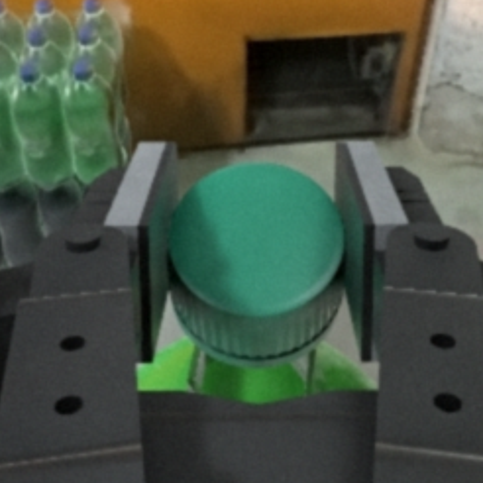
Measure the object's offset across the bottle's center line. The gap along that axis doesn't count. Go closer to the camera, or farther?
Closer.

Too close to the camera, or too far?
Too far.

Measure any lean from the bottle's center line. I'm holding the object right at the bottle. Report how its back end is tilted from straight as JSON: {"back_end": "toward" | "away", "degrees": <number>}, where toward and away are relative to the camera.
{"back_end": "toward", "degrees": 2.5}

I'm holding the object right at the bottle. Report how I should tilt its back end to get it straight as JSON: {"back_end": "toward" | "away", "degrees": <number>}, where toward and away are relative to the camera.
{"back_end": "away", "degrees": 2.5}
